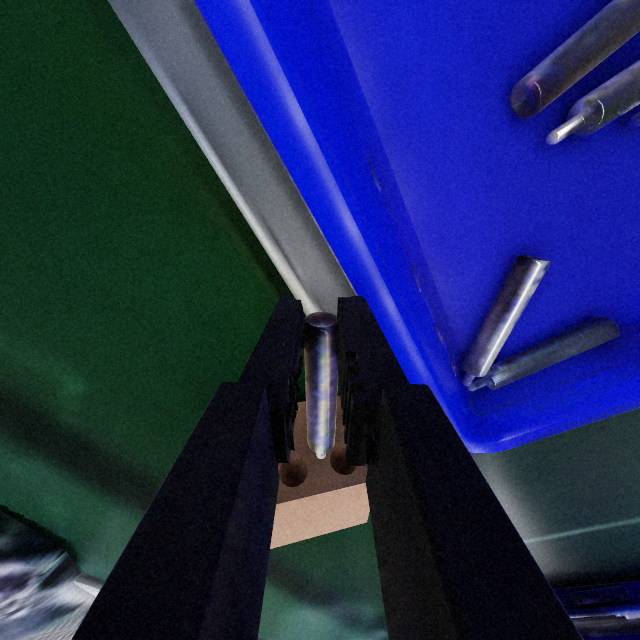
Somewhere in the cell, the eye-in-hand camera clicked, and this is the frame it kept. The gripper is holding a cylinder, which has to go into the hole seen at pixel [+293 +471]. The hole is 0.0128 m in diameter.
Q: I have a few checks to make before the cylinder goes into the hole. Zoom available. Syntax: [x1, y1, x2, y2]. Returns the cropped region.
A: [240, 360, 400, 520]
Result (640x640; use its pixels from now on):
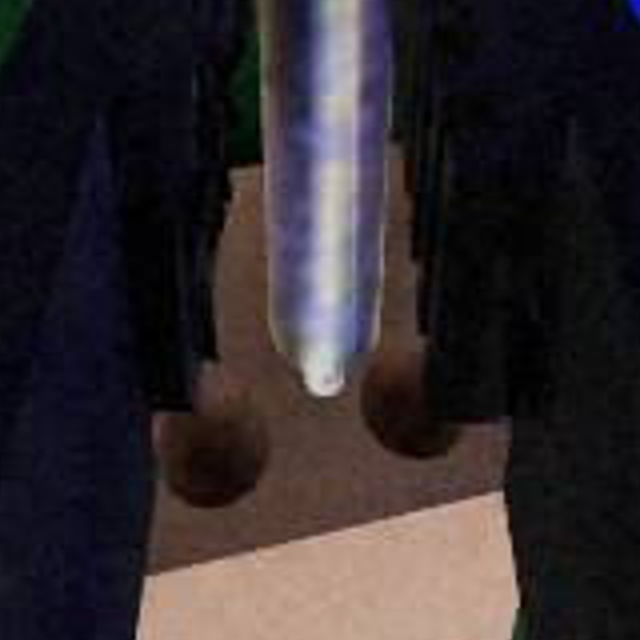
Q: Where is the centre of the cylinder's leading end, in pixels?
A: [324, 384]
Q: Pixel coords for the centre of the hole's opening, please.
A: [214, 446]
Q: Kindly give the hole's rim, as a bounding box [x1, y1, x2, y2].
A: [155, 389, 272, 509]
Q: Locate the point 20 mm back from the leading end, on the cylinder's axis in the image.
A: [325, 257]
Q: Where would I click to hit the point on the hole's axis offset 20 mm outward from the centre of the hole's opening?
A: [207, 334]
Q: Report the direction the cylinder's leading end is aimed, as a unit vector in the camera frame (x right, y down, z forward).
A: [0.00, 0.87, 0.49]
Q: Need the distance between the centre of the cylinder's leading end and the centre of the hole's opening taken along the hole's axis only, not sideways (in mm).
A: 14.2
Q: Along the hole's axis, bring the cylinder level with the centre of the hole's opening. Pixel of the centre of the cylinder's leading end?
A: [322, 461]
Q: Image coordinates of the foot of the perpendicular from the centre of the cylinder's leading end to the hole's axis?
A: [209, 368]
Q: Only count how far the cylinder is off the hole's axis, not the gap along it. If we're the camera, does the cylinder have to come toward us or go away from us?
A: away from us
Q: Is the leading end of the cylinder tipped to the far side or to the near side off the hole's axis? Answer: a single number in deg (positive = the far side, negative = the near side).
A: 1
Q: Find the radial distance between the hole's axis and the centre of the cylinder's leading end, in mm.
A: 12.2
